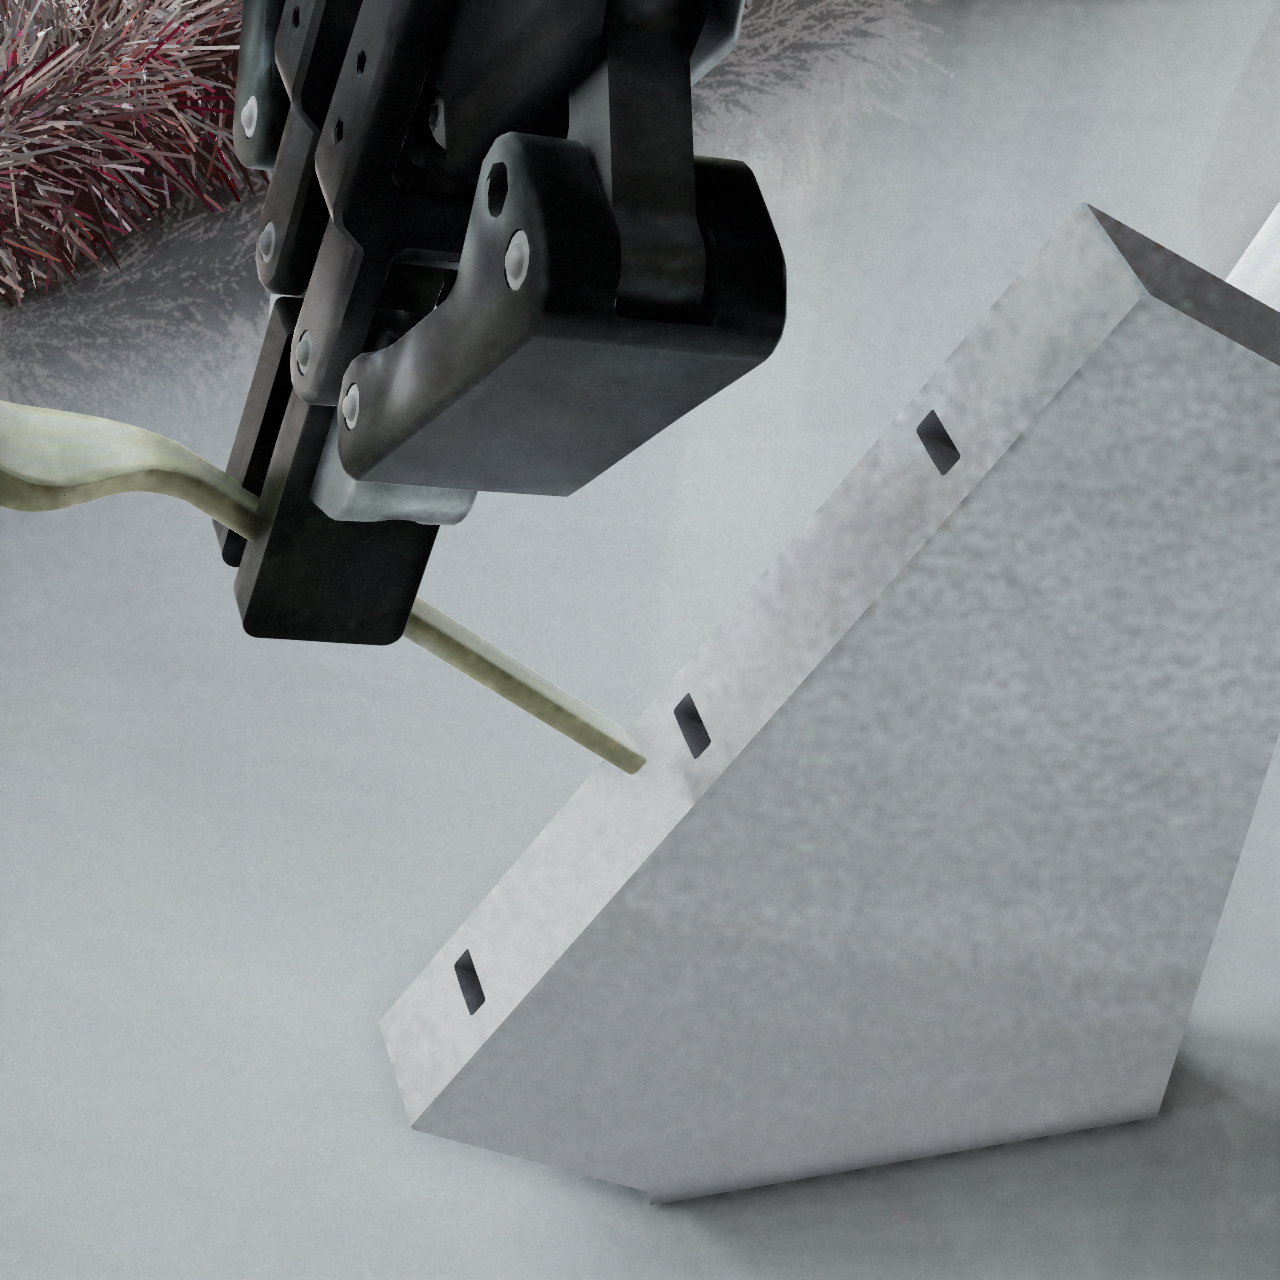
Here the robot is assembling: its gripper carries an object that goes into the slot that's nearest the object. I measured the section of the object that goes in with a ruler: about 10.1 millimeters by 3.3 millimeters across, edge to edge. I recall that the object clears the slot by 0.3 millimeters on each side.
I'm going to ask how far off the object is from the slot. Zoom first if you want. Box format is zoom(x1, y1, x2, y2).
zoom(380, 600, 720, 940)
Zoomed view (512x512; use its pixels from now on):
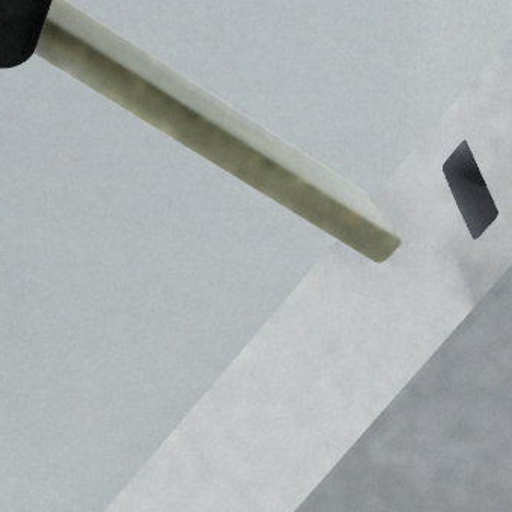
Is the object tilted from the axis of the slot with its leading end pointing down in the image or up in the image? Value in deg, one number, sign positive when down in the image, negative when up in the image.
9
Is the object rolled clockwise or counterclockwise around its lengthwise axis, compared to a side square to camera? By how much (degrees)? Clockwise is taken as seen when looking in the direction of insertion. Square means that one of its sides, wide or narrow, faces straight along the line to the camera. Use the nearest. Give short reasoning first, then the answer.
Across its leading end, its midline runs from (362, 241) to (383, 216)
Square to the camera, that would run from (364, 243) to (381, 214)
So it's rolled about 14° clockwise
Final answer: 14° clockwise
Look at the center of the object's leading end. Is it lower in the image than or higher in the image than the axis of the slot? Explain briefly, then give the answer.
Leading end at (373, 229), slot at (469, 190)
Gap along the axis ≈ 9.8 mm
Pushed straight in, it lands at (451, 258)
Its miss has a component of 69.9 px down in the image
Scale that way ≈ 10.66 px/mm
Offset = 69.9 / 10.66 = 6.6 mm
Final answer: Lower
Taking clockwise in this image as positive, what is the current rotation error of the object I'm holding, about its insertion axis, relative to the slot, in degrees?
-11°
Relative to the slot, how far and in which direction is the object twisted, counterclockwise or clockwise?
It's twisted 11° counterclockwise.
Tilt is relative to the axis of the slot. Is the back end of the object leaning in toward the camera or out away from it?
toward
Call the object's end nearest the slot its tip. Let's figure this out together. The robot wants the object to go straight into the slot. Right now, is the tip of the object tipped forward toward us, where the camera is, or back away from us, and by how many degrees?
Back away from us, 5 degrees.
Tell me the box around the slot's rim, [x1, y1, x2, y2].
[439, 137, 499, 243]
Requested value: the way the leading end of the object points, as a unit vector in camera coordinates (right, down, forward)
[0.64, 0.42, 0.64]
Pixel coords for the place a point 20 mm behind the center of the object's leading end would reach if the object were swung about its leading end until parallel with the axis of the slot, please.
(205, 167)
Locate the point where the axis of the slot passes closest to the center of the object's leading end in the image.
(391, 160)
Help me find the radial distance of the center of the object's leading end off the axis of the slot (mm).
6.7
